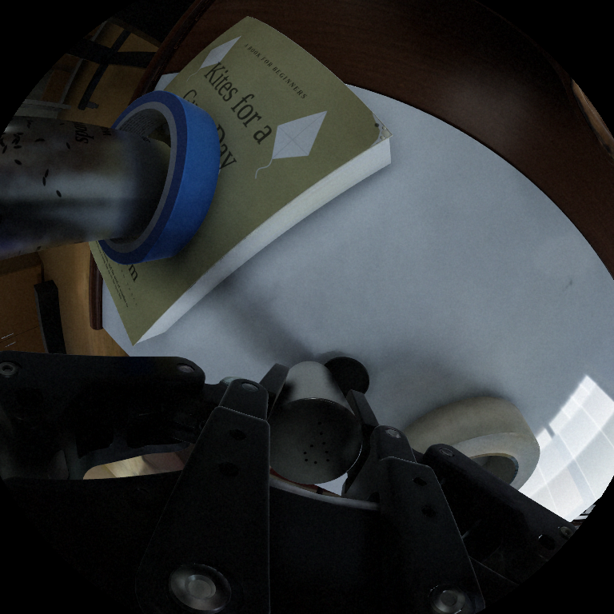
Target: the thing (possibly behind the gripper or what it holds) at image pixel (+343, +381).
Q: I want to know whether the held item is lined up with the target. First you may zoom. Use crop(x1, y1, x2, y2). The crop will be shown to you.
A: crop(170, 310, 420, 560)
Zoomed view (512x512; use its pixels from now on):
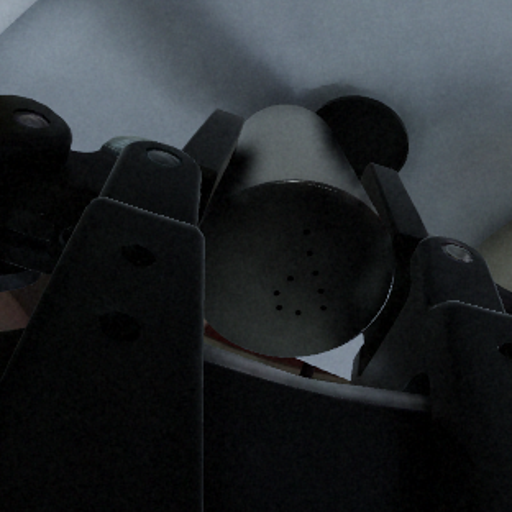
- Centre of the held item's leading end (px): [285, 156]
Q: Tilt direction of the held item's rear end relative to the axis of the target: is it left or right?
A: Right
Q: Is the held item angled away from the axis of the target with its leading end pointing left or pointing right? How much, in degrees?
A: 9.2° left
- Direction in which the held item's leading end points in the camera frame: [0.00, 0.08, 1.00]
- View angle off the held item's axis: 14.0°
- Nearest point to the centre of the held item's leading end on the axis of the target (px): [350, 162]
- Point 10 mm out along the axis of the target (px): [350, 164]
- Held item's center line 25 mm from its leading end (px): [286, 179]
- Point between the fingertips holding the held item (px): [293, 176]
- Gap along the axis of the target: 9 mm
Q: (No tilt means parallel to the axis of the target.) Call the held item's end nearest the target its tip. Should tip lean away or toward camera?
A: toward
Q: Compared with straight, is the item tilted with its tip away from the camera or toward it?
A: It's tilted with its tip away from the camera.
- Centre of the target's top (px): [355, 146]
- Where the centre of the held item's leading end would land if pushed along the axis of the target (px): [292, 140]
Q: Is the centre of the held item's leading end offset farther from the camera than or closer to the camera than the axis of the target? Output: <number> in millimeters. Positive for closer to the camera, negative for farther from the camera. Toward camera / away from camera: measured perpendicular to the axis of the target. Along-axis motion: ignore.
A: -6
